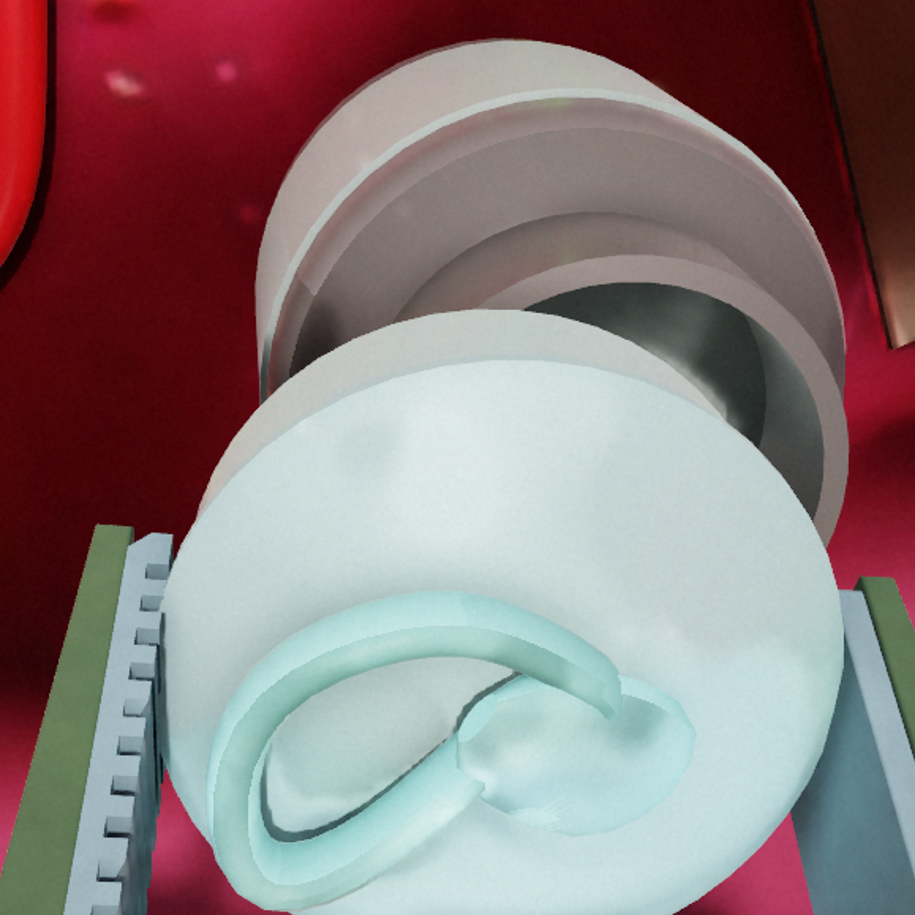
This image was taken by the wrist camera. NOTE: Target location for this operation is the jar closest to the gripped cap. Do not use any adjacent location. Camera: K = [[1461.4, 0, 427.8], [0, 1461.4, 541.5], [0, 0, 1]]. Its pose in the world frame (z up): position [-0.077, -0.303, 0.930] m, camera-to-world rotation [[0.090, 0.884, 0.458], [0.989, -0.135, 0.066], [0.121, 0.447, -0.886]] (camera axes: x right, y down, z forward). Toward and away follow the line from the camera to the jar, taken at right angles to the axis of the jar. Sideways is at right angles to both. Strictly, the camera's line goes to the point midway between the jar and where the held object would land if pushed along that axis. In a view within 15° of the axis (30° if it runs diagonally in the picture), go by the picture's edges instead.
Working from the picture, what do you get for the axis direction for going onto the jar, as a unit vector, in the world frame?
[0.00, 0.00, -1.00]

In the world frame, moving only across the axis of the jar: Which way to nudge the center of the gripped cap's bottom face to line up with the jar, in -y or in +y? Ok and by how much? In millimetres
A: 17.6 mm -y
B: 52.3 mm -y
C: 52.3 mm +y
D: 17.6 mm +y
D

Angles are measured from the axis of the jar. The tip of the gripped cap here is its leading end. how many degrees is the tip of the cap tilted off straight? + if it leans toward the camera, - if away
-3.1°

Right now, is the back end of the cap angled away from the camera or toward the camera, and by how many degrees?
Toward the camera, 3.1 degrees

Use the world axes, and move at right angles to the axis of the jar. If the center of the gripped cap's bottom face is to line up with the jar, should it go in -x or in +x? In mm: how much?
3.7 mm -x

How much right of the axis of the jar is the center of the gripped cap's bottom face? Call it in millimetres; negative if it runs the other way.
-17.9

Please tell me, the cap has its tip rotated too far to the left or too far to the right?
Too far to the right.

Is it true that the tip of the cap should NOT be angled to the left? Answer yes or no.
no

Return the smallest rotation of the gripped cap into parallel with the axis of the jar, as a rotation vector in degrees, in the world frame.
[-4, 2, 0]

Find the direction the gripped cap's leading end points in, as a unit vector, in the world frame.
[0.04, 0.07, -1.00]

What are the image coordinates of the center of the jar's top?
[612, 494]

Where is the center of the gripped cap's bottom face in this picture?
[480, 588]

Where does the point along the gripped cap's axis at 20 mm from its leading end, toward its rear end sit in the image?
[498, 681]

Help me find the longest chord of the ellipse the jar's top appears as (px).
495

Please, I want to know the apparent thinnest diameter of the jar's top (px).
429

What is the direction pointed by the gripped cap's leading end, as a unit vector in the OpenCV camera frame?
[-0.05, -0.42, 0.90]

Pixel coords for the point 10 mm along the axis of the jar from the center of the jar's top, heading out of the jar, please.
[633, 532]

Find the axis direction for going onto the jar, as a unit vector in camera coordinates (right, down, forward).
[-0.12, -0.45, 0.89]

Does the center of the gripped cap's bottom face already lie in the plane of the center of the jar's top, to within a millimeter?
no

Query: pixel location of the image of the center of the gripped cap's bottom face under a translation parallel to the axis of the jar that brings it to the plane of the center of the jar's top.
[465, 542]

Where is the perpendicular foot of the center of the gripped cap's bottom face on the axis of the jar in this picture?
[636, 537]
